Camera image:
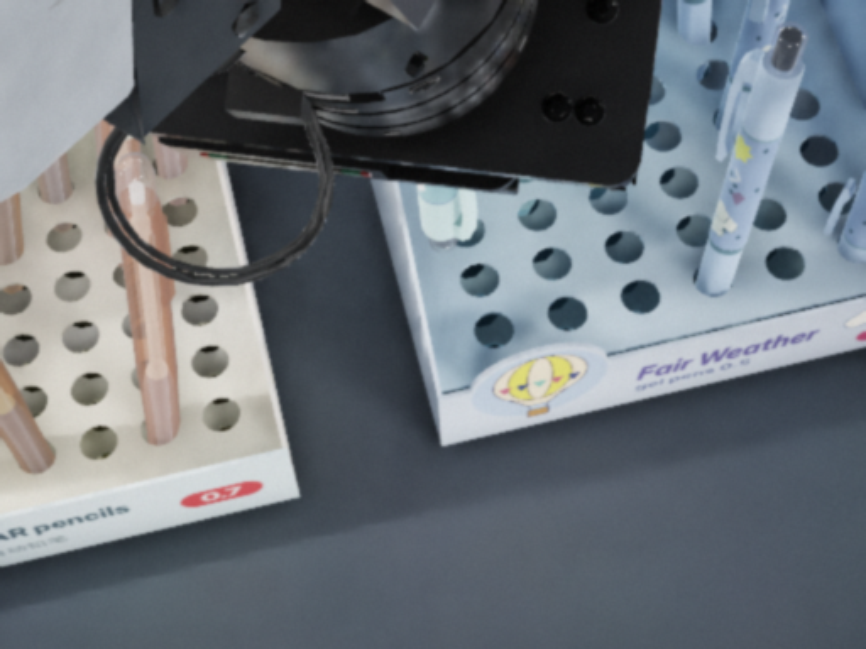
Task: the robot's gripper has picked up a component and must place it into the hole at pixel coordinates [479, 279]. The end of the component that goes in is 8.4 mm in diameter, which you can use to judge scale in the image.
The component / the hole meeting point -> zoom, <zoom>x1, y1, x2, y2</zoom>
<zoom>340, 170, 510, 340</zoom>
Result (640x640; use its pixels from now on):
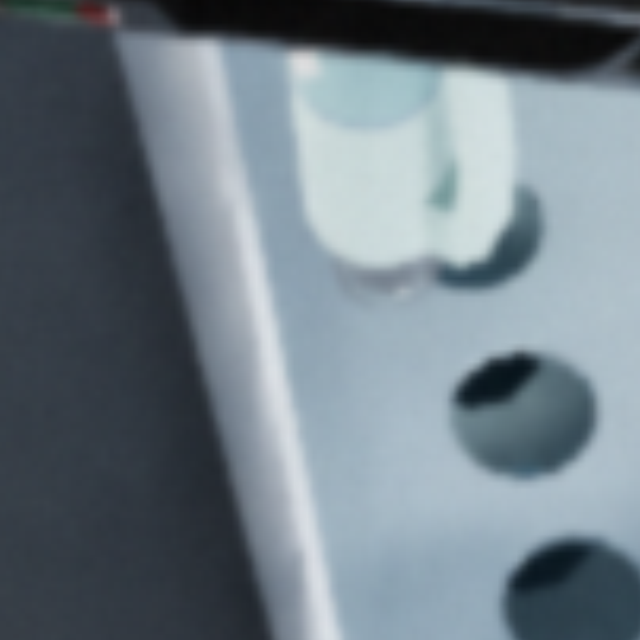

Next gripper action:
Tilt the component's rear end 5 degrees further from the camera, pivoting on its lower end. Shift the component 9.6 mm to the right and 1.7 mm nearer to the camera. Then push it straight in.
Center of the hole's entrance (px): (523,412)
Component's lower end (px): (388,266)
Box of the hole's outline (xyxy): [449, 345, 597, 479]
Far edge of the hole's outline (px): (518,345)
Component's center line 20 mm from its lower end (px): (376,156)
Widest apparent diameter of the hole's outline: 149 px
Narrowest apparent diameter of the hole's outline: 132 px
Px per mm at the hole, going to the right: 12.7
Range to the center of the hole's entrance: 55.3 cm
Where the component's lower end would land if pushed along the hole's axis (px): (399,401)
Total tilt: 5 degrees
